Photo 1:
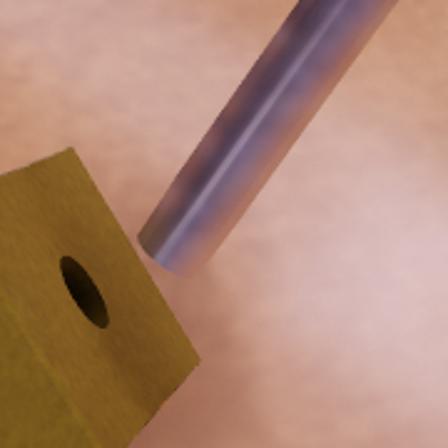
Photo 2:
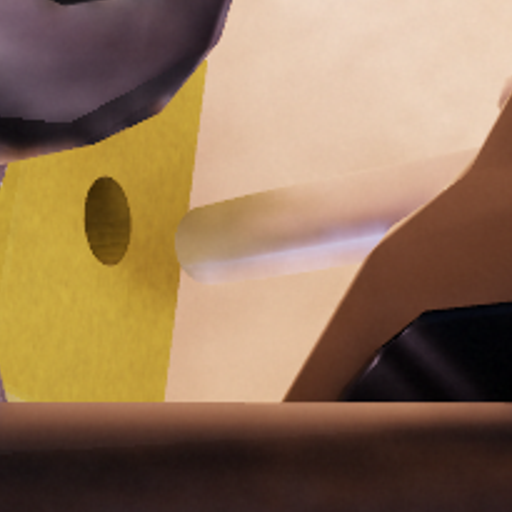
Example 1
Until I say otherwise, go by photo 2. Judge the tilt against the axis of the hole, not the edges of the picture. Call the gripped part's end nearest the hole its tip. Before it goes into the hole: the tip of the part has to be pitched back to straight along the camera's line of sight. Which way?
Toward the lens
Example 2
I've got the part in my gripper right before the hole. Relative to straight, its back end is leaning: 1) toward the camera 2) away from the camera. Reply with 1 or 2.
1
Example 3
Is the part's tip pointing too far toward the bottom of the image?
Yes
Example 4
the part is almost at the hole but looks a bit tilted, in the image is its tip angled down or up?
its tip is angled down.
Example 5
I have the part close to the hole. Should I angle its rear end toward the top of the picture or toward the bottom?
Bottom
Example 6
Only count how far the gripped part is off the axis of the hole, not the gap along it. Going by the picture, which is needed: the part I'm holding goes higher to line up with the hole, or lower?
higher
